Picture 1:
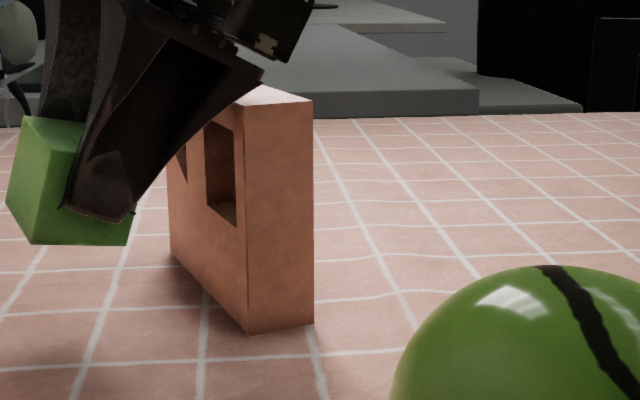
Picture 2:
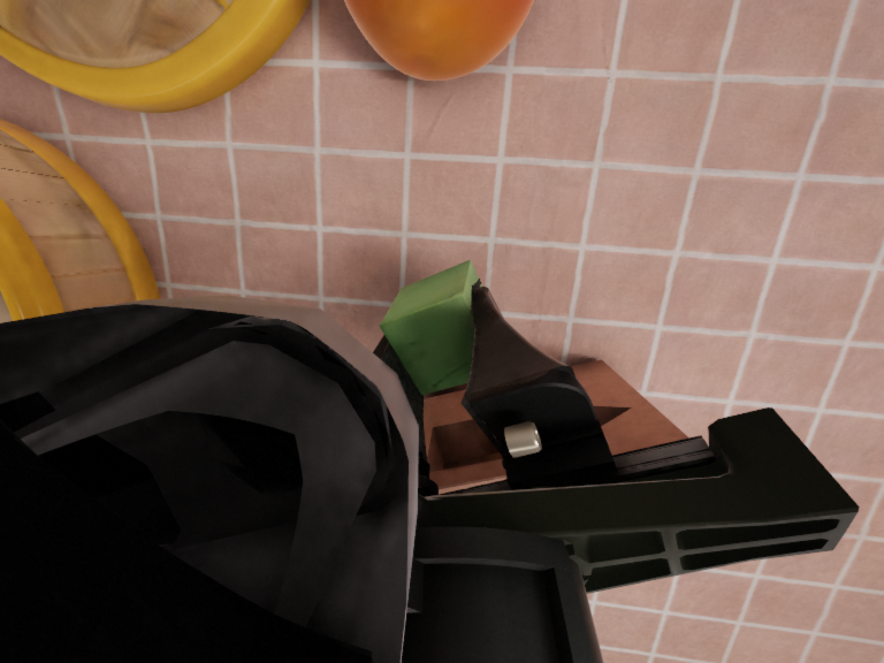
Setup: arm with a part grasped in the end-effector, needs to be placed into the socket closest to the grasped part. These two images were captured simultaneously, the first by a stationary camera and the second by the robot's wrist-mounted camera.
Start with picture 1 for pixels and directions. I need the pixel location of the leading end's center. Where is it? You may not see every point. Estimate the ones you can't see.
(120, 184)
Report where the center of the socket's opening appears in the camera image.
(219, 170)
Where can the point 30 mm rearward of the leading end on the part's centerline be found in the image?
(39, 177)
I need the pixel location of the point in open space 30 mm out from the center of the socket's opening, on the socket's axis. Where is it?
(140, 178)
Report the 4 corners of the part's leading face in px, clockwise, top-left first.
(115, 125), (150, 159), (126, 247), (94, 207)
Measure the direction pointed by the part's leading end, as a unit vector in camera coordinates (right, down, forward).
[0.79, 0.08, 0.61]
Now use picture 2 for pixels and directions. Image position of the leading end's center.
(463, 359)
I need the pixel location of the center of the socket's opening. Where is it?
(467, 440)
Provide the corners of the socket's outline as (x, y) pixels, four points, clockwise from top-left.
(432, 427), (503, 412), (511, 457), (423, 473)
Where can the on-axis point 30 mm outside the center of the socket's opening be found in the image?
(449, 378)
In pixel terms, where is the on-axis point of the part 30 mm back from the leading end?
(431, 301)
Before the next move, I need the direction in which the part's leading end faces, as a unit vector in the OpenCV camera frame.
[0.44, 0.80, 0.41]
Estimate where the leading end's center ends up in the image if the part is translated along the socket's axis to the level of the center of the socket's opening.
(483, 433)
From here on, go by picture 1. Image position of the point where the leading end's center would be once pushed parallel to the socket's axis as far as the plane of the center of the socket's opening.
(213, 174)
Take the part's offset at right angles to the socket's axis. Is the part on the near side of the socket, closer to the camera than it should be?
No
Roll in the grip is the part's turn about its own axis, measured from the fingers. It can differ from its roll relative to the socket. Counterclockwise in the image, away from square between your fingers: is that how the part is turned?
No
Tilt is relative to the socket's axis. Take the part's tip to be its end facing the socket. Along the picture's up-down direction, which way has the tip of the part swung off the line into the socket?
Downward
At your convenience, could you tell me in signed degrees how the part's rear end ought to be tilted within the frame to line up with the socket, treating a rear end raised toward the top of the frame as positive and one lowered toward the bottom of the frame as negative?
-11°
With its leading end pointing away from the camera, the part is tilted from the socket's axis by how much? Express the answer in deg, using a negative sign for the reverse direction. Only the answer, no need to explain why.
+14
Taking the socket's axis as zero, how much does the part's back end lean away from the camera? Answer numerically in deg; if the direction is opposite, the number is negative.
-14
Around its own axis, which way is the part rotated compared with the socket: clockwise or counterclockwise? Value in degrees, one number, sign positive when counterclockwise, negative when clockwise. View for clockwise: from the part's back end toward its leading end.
-11
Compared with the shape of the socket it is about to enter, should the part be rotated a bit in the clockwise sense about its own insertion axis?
No
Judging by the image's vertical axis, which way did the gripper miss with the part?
Down
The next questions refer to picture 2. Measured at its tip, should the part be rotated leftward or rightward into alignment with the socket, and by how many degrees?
Leftward, 12°
